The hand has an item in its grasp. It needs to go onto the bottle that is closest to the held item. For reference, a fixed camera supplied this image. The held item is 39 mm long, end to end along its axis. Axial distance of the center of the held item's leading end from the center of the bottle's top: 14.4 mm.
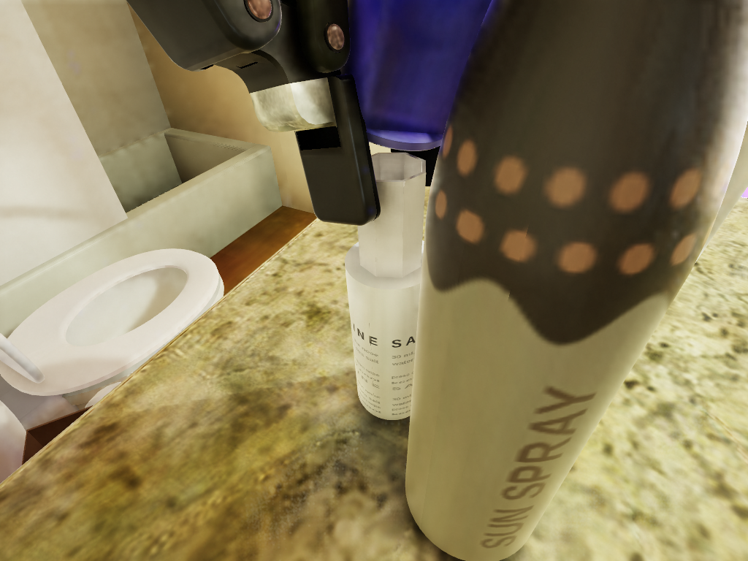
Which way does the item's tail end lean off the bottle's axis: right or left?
right

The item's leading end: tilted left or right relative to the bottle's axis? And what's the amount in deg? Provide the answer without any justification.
left, 14°

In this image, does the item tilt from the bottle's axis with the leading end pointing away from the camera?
yes
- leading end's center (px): x=391, y=119
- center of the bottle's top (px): x=390, y=166
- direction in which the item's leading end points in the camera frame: [-0.21, 0.67, 0.71]
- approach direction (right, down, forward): [0.03, 0.77, 0.64]
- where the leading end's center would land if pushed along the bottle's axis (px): x=391, y=166
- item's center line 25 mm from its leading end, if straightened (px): x=390, y=16
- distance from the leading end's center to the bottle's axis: 0 mm
